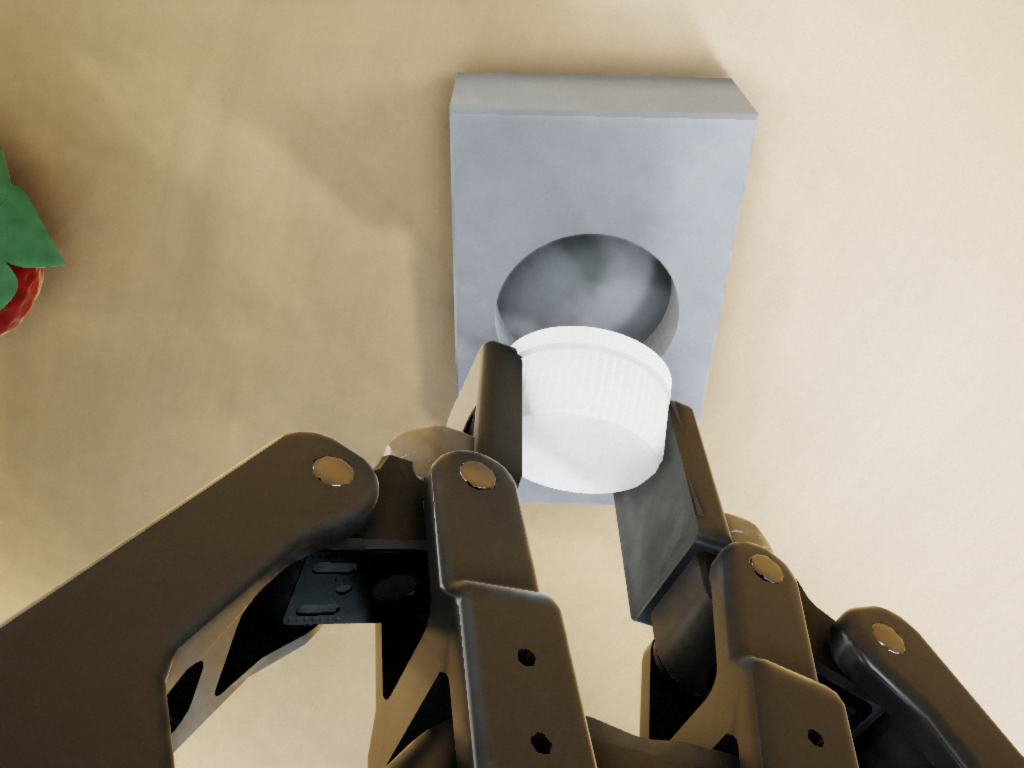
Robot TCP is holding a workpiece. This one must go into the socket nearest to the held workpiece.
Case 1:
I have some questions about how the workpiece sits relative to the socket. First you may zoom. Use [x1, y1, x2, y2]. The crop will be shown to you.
[380, 100, 800, 520]
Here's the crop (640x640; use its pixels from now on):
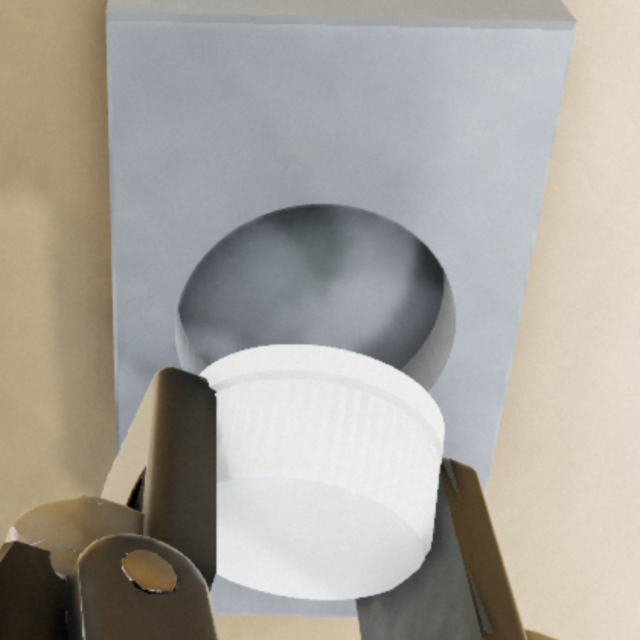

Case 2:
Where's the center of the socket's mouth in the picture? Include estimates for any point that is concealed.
(315, 332)

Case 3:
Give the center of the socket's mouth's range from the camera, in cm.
16.5 cm

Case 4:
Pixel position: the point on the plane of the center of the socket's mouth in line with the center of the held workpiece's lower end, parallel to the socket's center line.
(305, 352)

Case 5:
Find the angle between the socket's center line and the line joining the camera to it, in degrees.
31.2°

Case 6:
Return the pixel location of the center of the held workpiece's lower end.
(313, 421)

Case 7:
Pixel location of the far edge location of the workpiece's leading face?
(332, 487)

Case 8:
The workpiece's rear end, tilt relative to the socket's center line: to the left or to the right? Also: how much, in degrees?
left, 12.7°

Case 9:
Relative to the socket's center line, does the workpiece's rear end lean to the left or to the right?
left

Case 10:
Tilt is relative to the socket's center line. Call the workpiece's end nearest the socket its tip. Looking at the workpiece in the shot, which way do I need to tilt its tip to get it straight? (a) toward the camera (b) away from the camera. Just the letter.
b

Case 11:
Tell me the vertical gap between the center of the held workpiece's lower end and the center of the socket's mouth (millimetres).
16 mm

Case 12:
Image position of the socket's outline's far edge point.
(328, 444)

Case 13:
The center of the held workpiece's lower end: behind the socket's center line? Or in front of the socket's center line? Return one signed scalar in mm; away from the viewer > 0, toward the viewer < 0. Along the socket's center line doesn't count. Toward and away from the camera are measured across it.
+3

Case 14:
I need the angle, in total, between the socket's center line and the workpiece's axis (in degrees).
24.0°

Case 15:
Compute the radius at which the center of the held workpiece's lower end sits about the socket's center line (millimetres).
3 mm
